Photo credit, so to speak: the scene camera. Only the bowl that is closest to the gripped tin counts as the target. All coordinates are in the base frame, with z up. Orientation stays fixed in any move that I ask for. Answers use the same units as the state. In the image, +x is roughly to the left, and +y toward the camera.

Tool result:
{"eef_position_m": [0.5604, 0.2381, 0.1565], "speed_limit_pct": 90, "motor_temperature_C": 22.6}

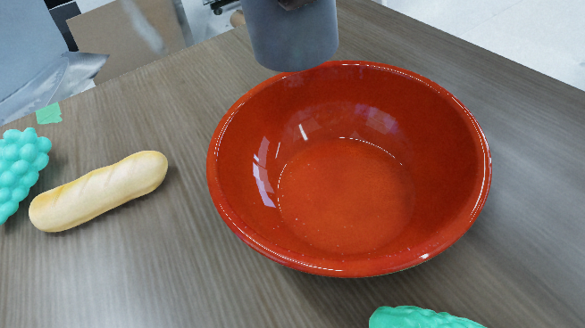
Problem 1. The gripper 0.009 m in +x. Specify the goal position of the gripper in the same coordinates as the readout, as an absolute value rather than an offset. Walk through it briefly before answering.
Now at [0.5604, 0.2381, 0.1565]
Move by [0.0090, 0.0000, 0.0000]
x: 0.5604 + 0.0090 = 0.5694
y: 0.2381 + 0.0000 = 0.2381
z: 0.1565 + 0.0000 = 0.1565
So: [0.5694, 0.2381, 0.1565]

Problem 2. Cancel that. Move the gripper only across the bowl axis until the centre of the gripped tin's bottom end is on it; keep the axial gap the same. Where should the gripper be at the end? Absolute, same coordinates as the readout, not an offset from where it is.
[0.5456, 0.2356, 0.1565]
